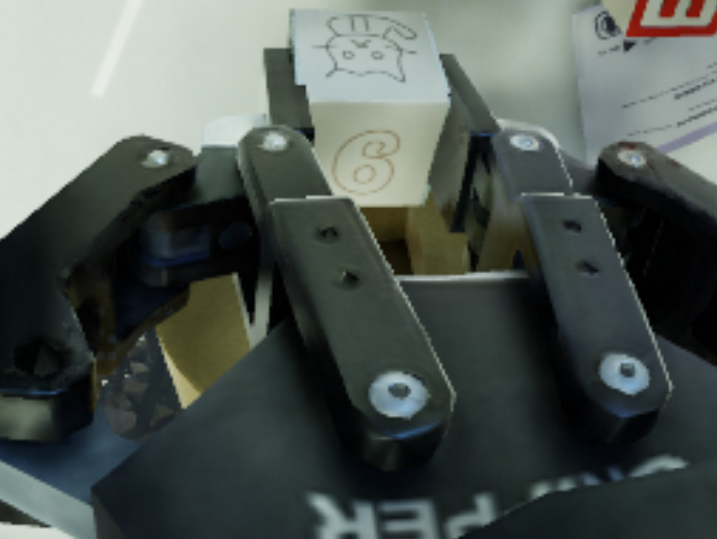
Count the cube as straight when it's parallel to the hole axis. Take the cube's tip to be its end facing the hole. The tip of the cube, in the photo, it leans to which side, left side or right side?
left

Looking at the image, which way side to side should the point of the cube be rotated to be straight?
Right

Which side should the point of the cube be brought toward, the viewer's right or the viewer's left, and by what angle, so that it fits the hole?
The viewer's right, 8°

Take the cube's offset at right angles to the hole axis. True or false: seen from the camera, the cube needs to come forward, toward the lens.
True

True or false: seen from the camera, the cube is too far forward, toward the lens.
False
